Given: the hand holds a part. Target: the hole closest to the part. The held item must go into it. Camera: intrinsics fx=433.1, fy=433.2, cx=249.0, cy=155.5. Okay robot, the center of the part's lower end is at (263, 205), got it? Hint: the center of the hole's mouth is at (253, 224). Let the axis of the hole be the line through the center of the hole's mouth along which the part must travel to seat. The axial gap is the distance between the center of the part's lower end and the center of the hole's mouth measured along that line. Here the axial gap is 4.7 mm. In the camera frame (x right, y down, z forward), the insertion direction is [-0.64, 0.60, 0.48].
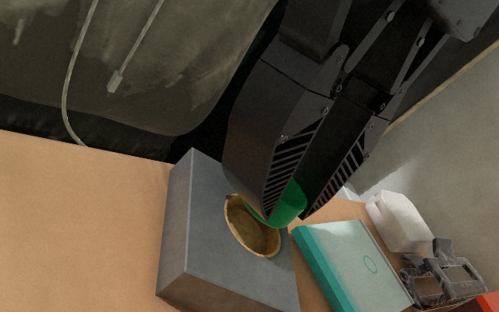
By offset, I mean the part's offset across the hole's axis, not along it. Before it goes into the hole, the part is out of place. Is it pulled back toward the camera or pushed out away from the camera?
Pushed out

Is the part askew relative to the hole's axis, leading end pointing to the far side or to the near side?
Near side

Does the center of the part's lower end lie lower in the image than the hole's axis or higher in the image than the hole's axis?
Higher

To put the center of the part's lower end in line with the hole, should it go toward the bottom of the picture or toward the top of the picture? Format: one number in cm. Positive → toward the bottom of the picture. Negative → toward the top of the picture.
0.39

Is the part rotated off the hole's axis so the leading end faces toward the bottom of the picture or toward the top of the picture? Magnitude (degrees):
6 degrees down

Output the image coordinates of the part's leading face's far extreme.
(274, 196)

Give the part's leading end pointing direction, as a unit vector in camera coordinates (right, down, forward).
[-0.60, 0.68, 0.42]

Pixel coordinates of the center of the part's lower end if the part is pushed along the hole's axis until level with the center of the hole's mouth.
(257, 210)
